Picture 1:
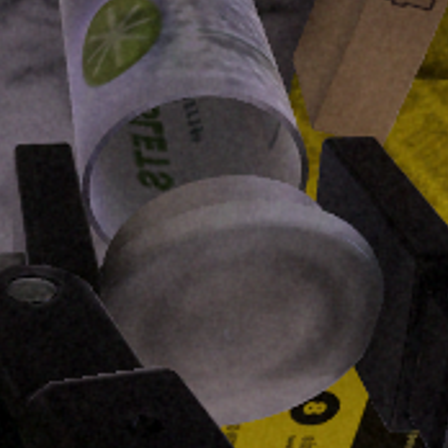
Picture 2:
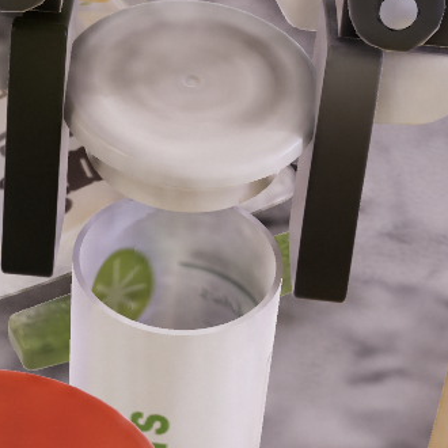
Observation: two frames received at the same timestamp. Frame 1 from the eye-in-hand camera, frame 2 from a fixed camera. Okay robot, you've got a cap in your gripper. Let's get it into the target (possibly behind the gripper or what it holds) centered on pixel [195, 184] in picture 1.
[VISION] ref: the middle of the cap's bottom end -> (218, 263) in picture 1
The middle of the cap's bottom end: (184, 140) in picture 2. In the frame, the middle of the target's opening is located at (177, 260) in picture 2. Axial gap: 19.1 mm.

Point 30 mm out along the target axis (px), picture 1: (230, 350)
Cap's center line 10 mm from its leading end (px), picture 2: (190, 85)
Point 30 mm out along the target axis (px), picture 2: (189, 92)
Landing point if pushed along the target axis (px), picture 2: (176, 243)
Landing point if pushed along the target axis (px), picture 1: (196, 163)
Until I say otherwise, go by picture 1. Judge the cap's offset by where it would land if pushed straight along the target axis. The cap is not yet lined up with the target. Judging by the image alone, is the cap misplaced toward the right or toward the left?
Toward the right
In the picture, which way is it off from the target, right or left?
right
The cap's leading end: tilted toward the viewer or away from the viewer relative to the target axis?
Toward
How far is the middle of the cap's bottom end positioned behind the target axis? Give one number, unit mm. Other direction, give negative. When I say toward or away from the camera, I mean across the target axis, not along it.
-3.4
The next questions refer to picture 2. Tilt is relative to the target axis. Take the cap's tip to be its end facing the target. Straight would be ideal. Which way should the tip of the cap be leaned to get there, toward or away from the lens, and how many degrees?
Toward the lens, 4°
